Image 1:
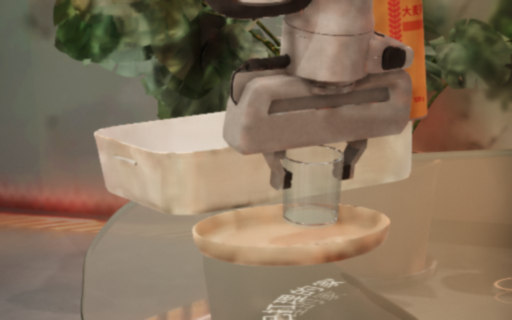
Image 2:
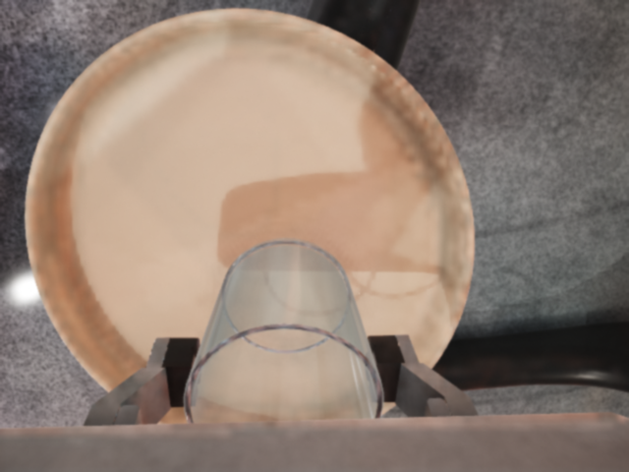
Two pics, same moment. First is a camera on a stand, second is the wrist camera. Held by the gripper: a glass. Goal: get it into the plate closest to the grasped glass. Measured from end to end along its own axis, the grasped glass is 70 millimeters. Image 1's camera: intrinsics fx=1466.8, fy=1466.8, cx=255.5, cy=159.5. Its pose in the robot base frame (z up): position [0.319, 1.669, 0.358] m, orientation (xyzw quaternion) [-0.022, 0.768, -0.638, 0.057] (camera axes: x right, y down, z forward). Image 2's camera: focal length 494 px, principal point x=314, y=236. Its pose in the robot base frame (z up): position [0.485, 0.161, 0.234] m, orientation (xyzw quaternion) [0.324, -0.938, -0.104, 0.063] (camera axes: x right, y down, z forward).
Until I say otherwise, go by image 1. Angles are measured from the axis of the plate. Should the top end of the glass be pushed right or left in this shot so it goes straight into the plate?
Left.
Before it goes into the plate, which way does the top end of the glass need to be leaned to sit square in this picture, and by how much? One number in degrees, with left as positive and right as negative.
4.9°
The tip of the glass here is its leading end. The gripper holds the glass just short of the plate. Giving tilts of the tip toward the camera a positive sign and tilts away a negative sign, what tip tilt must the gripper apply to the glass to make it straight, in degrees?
+8.3°
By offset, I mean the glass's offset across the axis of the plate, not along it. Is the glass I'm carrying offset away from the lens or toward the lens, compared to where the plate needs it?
It's offset toward the lens.
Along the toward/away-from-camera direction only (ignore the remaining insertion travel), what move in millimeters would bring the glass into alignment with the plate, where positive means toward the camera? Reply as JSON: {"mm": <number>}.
{"mm": -6.7}
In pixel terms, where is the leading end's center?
x=310, y=219
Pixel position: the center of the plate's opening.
x=290, y=224
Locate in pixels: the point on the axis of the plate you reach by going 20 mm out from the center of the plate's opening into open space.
x=289, y=204
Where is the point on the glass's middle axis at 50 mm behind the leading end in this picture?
x=312, y=173
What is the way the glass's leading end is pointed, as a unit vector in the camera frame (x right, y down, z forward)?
[-0.03, 0.95, 0.32]
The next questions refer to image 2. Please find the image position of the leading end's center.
x=286, y=294
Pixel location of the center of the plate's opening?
x=255, y=254
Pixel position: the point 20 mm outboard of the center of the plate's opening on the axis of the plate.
x=252, y=267
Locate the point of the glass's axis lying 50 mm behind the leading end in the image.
x=285, y=366
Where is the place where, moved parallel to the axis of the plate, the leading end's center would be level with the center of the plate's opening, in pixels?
x=286, y=290
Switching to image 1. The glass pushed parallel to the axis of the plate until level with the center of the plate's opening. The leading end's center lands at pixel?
x=310, y=224
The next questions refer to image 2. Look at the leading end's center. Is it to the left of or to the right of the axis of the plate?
Right
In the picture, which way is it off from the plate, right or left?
right
